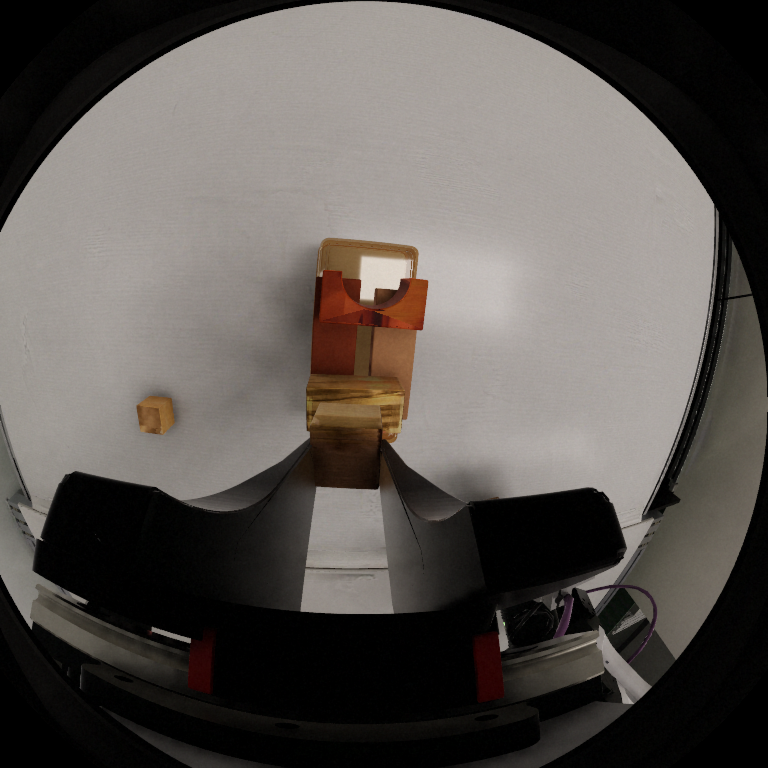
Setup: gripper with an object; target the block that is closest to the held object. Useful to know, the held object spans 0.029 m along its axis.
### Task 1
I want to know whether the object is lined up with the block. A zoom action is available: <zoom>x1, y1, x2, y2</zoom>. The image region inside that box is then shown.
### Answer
<zoom>270, 330, 460, 520</zoom>
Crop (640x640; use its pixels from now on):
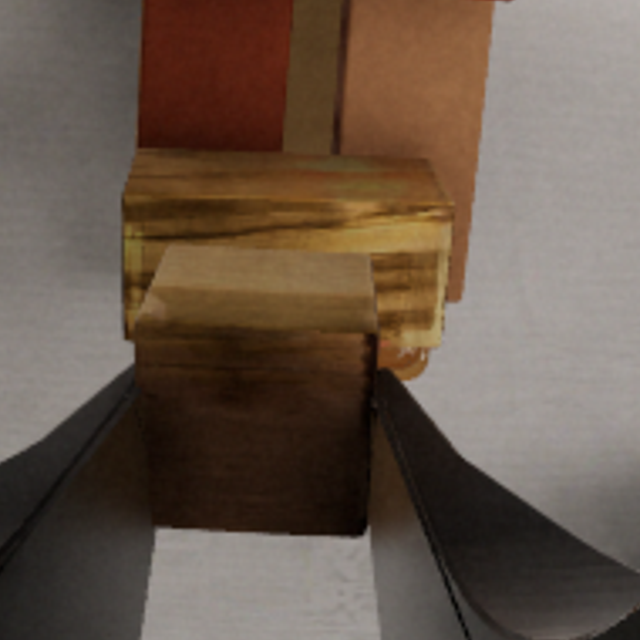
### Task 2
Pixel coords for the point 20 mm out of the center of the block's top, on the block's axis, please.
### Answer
[292, 323]
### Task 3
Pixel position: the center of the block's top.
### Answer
[287, 275]
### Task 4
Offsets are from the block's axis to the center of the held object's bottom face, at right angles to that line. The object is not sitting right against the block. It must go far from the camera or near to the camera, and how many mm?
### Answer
Far from the camera, by 6 mm.
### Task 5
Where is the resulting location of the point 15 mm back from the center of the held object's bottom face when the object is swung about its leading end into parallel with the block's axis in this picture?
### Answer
[269, 391]
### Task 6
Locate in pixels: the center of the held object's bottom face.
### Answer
[266, 342]
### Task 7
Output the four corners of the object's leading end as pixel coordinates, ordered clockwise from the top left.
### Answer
[166, 241], [372, 252], [360, 434], [167, 424]
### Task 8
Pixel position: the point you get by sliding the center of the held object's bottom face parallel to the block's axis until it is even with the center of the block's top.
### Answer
[259, 246]
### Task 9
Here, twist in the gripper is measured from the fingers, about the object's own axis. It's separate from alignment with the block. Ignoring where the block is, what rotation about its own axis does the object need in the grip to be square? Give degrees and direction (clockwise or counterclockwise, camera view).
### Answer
2.2° counterclockwise
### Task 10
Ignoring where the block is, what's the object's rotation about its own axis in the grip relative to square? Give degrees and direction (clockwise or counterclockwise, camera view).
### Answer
2.2° clockwise
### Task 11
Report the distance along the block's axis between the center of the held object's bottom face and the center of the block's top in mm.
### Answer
38 mm
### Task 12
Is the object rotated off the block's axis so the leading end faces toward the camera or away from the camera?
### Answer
away
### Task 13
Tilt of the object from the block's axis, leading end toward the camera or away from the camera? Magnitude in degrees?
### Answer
3.1° away
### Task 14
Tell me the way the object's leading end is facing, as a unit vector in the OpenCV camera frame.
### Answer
[-0.05, -0.26, 0.96]
